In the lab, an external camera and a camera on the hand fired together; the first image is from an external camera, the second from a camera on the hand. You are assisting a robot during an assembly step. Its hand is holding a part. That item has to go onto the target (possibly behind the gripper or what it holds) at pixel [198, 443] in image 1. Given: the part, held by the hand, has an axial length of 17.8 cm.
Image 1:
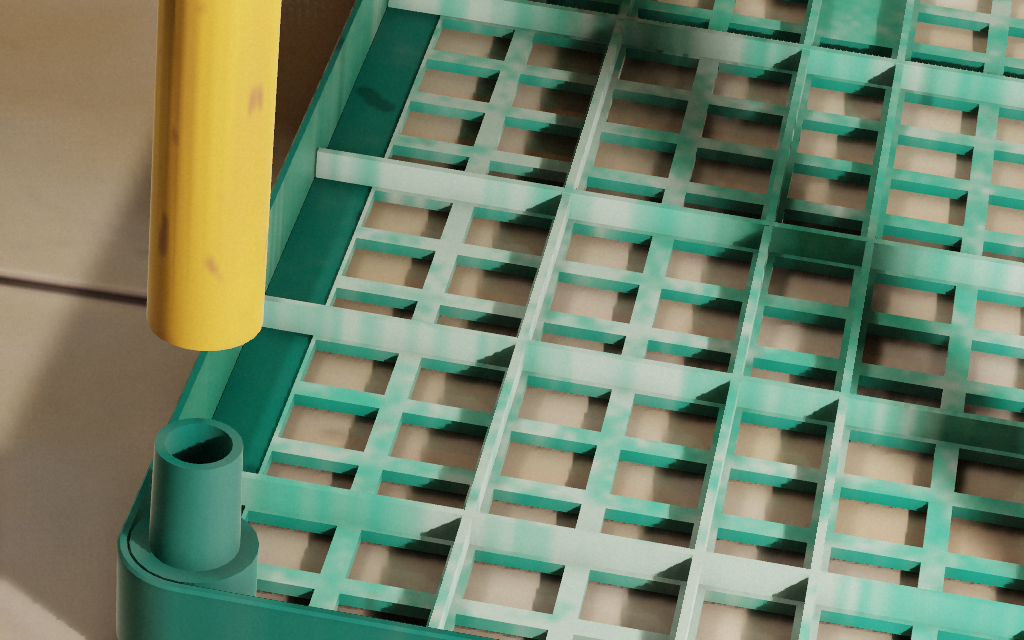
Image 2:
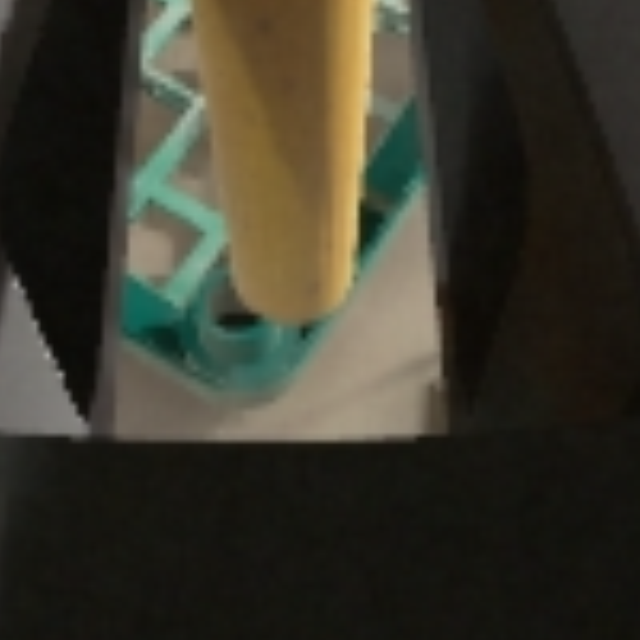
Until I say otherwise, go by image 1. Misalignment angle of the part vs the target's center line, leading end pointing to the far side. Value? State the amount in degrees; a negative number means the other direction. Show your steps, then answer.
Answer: Leading end at (204, 318)
50 mm back along its center line: (216, 58)
If it were straight, that would be at (216, 61)
The difference has a component of 2.9 px to the far side
At about 3.12 px/mm, that's 2.9 / 3.12 = 0.9 mm
Its top leans asin(0.9 / 50) = 1° that way, so its leading end points to the near side
Answer: -1

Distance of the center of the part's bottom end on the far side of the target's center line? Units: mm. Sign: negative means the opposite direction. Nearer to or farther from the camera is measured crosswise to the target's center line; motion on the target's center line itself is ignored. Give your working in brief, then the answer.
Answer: Image 1: leading end at (204, 318), target at (198, 443)
Image 2: leading end at (292, 271), target at (236, 302)
Let g be the gap along the axis, d the offset away from image 1's camera, and s the offset to the right in image 1
s ≈ 0.0 mm
In image 1 it looks 21.0 mm out along the axis: 0.81 g + 0.59 d = 21.0
In image 2 it looks 9.6 mm across the axis (right is positive): -0.9 d + 0.43 s = 9.6
Solving: g = 33.7 mm, d = -10.7 mm
Answer: -10.7
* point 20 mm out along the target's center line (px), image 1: (203, 350)
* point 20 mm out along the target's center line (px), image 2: (234, 274)
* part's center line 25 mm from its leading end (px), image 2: (290, 226)
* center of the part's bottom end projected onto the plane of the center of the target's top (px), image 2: (291, 319)
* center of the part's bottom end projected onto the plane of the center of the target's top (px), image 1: (197, 479)

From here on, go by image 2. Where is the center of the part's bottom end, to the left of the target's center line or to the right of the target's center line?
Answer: right

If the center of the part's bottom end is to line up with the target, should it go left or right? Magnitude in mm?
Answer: left, 9.9 mm

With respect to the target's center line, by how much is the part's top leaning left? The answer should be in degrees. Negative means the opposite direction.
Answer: +1
